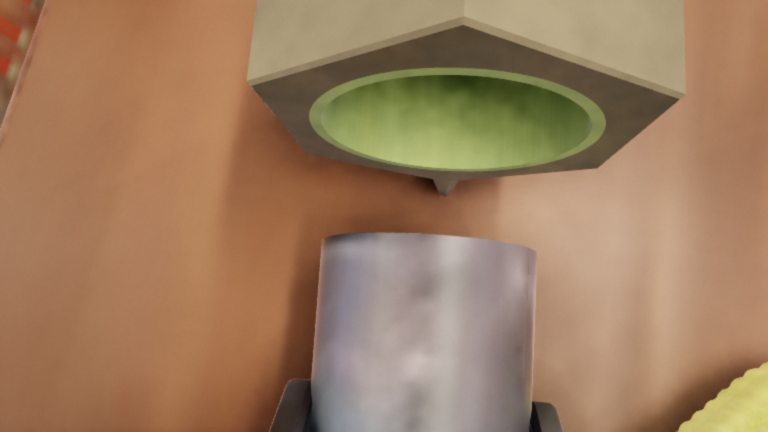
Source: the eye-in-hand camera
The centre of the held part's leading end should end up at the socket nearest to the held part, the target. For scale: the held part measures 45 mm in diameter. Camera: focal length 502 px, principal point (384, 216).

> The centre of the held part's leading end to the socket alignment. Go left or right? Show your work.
Leading end at (427, 248), socket at (451, 133)
Gap along the axis ≈ 18.4 mm
Pushed straight in, it lands at (432, 165)
Its miss has a component of 16.6 px left
Scale that way ≈ 5.05 px/mm
Offset = 16.6 / 5.05 = 3.3 mm
Answer: Right

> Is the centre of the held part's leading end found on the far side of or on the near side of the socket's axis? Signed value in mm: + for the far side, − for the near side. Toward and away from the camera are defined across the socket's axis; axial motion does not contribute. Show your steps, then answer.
Leading end at (427, 248), socket at (451, 133)
Gap along the axis ≈ 18.4 mm
Pushed straight in, it lands at (432, 165)
Its miss has a component of 31.9 px to the far side
Scale that way ≈ 1.52 px/mm
Offset = 31.9 / 1.52 = 21.0 mm
Answer: 21.0
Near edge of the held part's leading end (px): (426, 232)
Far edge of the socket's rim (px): (447, 168)
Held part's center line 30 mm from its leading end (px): (419, 394)
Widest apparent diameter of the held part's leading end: 216 px
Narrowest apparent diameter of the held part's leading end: 25 px
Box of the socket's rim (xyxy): [321, 75, 591, 168]
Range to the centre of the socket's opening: 9.2 cm
